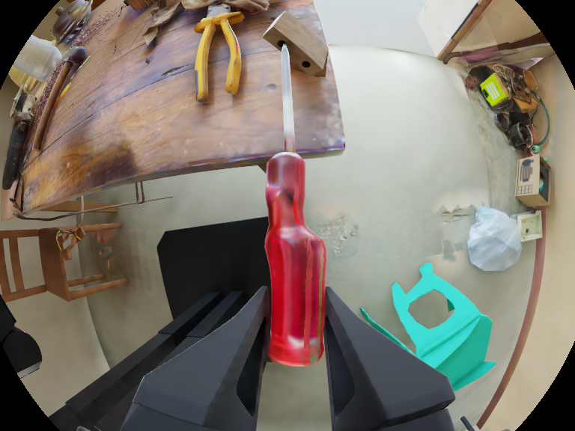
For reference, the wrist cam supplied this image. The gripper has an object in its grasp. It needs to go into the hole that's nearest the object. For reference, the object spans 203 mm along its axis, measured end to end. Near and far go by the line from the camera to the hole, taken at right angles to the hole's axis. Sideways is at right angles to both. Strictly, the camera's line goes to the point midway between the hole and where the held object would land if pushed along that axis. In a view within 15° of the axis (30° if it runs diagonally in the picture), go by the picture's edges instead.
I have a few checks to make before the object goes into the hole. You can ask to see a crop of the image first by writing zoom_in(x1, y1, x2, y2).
zoom_in(220, 0, 320, 100)
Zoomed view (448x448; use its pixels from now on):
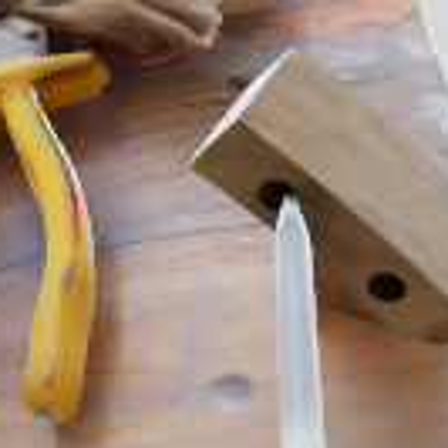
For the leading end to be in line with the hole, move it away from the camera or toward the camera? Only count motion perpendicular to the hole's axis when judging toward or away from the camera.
away
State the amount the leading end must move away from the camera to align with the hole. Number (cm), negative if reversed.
+0.16
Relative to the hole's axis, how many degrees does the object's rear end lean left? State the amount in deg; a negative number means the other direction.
-16
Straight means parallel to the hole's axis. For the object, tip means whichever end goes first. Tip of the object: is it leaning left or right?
Left.
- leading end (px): (289, 199)
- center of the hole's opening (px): (277, 195)
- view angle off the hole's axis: 33°
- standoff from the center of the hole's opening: 0.18 cm
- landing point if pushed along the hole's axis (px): (292, 194)
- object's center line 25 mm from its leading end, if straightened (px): (248, 275)
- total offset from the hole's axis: 0.27 cm
